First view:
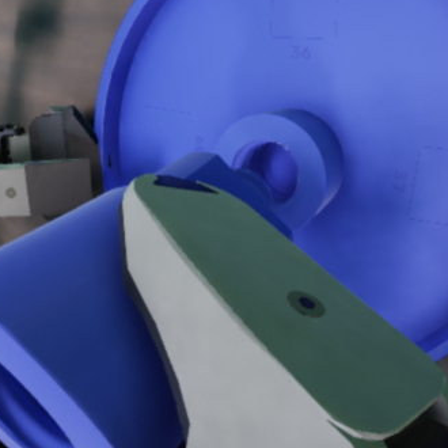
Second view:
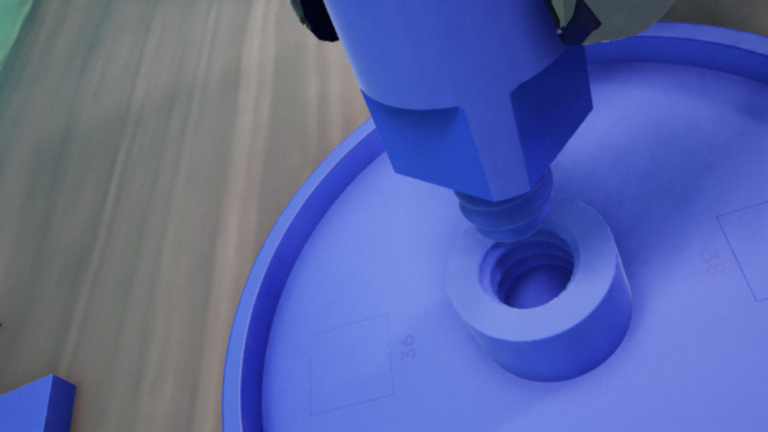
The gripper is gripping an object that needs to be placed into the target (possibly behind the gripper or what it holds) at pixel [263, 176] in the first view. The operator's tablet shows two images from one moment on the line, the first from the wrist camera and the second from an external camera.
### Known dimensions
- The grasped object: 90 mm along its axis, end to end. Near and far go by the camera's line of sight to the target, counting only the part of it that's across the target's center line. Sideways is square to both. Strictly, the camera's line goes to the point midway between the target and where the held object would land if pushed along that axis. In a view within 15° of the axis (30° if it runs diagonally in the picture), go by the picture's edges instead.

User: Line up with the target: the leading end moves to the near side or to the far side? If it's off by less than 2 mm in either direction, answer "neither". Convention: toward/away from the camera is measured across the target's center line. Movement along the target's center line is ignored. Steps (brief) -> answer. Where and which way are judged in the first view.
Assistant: The first view: leading end at (243, 193), target at (263, 176)
The second view: leading end at (511, 217), target at (527, 263)
Let g be the gap along the axis, d the offset away from the first view's camera, and s the offset downward in the first view
s ≈ 2.0 mm
In the first view it looks 7.6 mm out along the axis: 0.46 g + 0.89 d - 0.01 s = 7.6
In the second view it looks 11.2 mm out along the axis: 0.56 g - 0.75 d + 0.35 s = 11.2
Solving: g = 17.9 mm, d = -0.7 mm
Answer: neither
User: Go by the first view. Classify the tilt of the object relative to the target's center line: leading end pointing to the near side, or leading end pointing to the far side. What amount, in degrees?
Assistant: far side, 2°
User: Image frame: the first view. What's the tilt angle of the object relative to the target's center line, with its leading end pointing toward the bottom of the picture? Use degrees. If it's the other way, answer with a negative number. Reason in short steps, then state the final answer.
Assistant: Leading end at (243, 193)
50 mm back along its center line: (156, 281)
If it were straight, that would be at (129, 248)
The difference has a component of 40.8 px toward the bottom of the picture
At about 4.79 px/mm, that's 40.8 / 4.79 = 8.5 mm
Its rear end leans asin(8.5 / 50) = 10° that way, so its leading end points toward the top of the picture
Answer: -10
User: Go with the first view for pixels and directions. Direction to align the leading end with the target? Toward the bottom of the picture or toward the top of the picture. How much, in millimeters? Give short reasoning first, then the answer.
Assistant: Leading end at (243, 193), target at (263, 176)
Gap along the axis ≈ 17.7 mm
Pushed straight in, it lands at (267, 181)
Its miss has a component of 5.9 px toward the bottom of the picture
Scale that way ≈ 2.89 px/mm
Offset = 5.9 / 2.89 = 2.0 mm
Answer: up, 2.0 mm
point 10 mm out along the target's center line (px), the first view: (250, 183)
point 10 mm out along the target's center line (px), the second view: (516, 242)
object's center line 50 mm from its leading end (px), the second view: (459, 35)
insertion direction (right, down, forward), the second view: [0.41, 0.56, 0.72]
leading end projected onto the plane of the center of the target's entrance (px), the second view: (530, 256)
